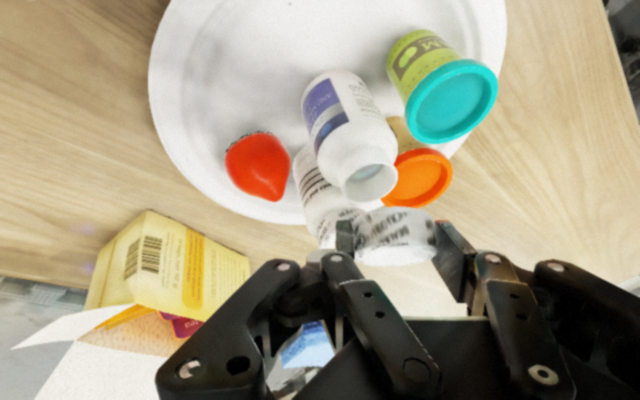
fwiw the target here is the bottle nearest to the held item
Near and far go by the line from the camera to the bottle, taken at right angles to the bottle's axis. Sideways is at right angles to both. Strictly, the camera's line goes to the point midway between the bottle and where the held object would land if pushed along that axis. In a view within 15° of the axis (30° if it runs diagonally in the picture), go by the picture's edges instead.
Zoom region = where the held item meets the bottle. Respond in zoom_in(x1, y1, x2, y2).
zoom_in(290, 110, 470, 290)
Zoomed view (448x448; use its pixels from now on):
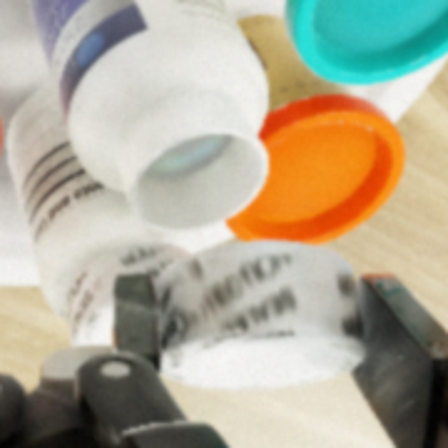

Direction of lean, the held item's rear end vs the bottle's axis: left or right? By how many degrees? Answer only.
left, 17°

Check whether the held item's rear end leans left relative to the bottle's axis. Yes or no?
yes

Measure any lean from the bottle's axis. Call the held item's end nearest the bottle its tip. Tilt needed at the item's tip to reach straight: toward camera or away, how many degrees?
Away, 12°

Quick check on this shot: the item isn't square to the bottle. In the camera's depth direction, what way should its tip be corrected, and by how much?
Away from the camera, 12°

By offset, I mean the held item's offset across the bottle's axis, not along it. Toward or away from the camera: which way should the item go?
Toward the camera

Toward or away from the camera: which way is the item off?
Away from the camera

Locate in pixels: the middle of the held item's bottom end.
[251, 277]

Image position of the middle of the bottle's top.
[199, 184]

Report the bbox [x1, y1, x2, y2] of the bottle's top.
[129, 129, 269, 233]

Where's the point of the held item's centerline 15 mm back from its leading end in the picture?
[258, 351]

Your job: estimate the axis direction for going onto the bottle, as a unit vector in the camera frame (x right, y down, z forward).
[-0.21, -0.73, 0.65]

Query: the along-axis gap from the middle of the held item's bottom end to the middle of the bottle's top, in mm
24.4 mm

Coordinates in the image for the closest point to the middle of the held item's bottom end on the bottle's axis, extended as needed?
[237, 273]

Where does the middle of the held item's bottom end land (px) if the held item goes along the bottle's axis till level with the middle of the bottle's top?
[212, 189]
